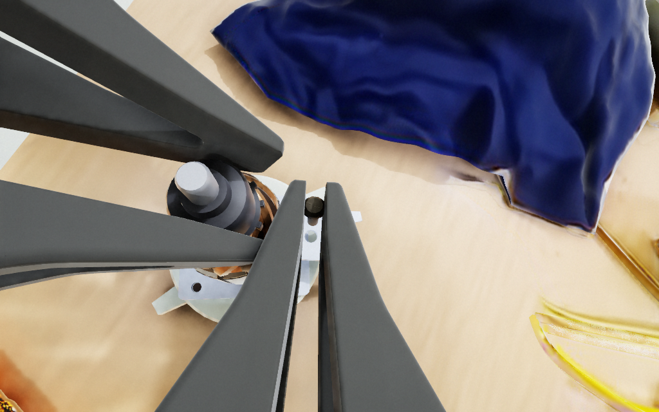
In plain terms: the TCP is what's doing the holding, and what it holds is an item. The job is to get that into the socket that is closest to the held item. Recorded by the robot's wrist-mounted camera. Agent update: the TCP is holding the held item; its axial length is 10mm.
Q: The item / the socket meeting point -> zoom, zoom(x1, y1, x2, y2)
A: zoom(270, 170, 370, 270)
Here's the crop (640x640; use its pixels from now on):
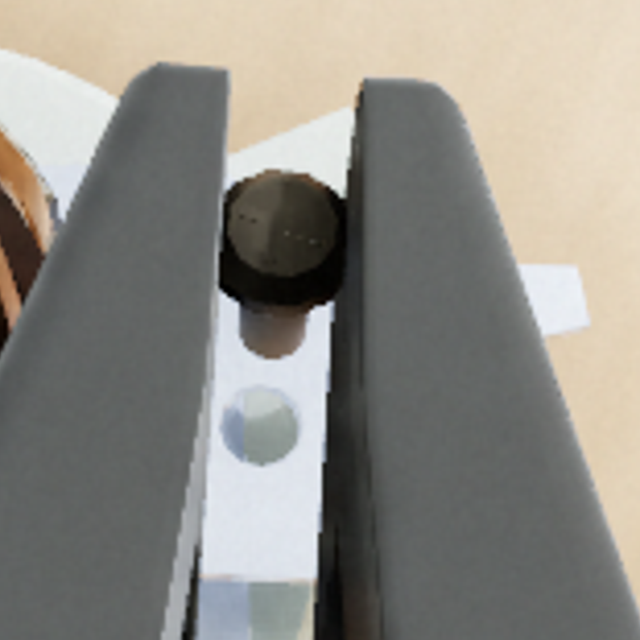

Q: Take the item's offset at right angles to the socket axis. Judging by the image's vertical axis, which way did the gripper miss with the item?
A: Down

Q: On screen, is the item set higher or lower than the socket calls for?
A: lower

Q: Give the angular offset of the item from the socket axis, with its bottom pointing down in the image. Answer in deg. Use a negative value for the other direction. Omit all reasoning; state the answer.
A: 9
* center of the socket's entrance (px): (260, 425)
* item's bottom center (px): (271, 332)
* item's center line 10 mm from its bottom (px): (282, 224)
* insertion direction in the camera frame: [-0.09, 0.28, 0.96]
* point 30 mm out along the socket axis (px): (289, 276)
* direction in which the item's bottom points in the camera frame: [-0.08, 0.43, 0.90]

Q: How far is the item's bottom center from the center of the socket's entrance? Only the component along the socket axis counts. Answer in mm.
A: Unclear from nearly end-on: about 17 to 30 mm. A look from the side would settle it.
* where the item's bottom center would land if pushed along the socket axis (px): (248, 456)
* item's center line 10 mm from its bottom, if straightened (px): (284, 267)
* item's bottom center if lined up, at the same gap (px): (286, 293)
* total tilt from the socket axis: 9°
